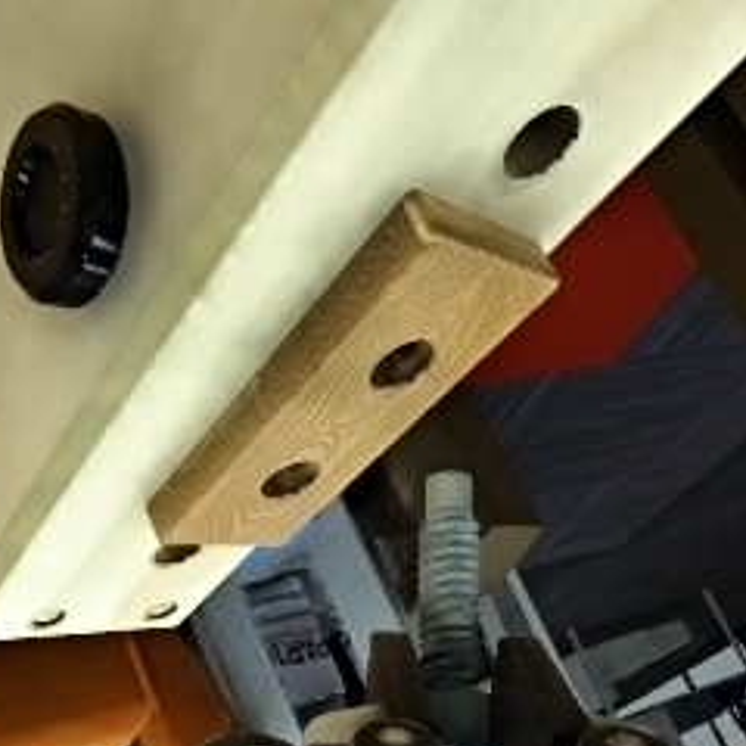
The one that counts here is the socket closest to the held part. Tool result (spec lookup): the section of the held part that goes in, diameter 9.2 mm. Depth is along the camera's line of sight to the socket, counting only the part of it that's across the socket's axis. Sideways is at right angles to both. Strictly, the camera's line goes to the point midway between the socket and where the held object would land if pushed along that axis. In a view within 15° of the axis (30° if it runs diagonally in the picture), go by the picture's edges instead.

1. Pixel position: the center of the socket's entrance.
[402, 366]
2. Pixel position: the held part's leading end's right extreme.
[471, 475]
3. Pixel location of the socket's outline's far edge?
[409, 381]
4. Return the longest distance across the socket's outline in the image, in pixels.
71 px
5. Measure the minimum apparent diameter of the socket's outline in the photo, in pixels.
34 px
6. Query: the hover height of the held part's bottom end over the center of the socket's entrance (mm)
25.1 mm
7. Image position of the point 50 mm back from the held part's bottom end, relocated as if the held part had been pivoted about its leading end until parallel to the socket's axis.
[569, 718]
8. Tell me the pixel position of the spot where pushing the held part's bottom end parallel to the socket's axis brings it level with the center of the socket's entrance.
[393, 371]
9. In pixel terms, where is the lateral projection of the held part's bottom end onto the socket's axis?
[457, 474]
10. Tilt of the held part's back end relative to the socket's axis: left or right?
Left
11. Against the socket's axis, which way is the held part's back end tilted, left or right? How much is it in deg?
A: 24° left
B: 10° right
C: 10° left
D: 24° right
A
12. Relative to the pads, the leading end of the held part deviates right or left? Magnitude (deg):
0°
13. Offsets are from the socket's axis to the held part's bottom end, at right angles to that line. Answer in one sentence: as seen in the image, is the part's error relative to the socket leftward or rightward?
Its error is leftward.
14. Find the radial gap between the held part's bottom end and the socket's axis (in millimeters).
1.8 mm
